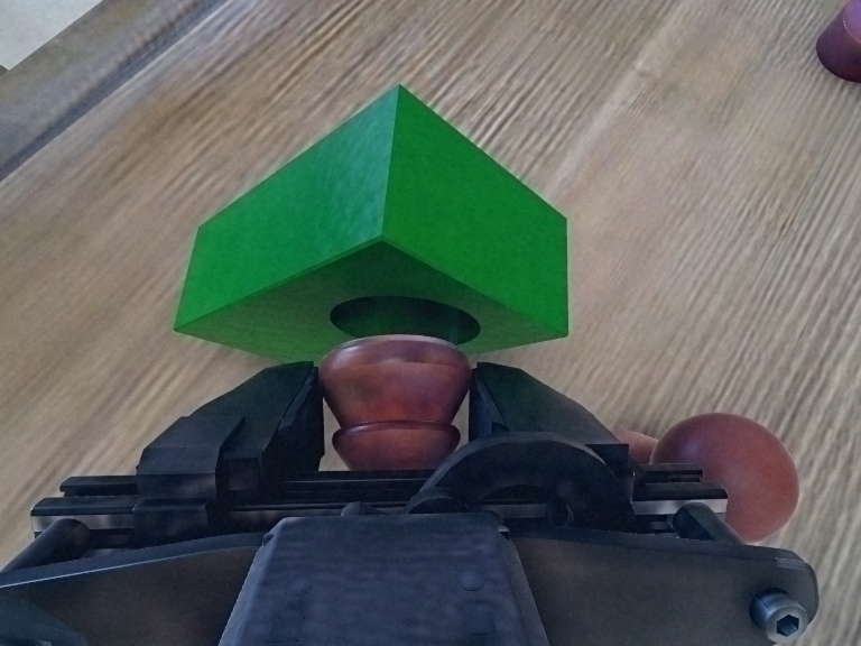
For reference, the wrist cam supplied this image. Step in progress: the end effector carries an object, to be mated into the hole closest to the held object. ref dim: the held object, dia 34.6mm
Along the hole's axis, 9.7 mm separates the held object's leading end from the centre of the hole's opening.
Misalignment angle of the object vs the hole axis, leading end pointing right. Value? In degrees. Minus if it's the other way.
-7

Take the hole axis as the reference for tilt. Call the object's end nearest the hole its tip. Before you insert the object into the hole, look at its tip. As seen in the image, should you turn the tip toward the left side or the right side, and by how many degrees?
The right side, 7 degrees

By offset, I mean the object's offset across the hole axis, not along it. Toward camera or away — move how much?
7.4 mm away from the camera.

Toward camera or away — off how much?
7.4 mm toward the camera.
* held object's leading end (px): x=395, y=354
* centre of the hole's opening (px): x=405, y=325
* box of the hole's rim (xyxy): [329, 296, 480, 348]
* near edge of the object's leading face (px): x=396, y=333
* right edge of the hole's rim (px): x=479, y=332
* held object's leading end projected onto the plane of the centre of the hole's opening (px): x=399, y=314
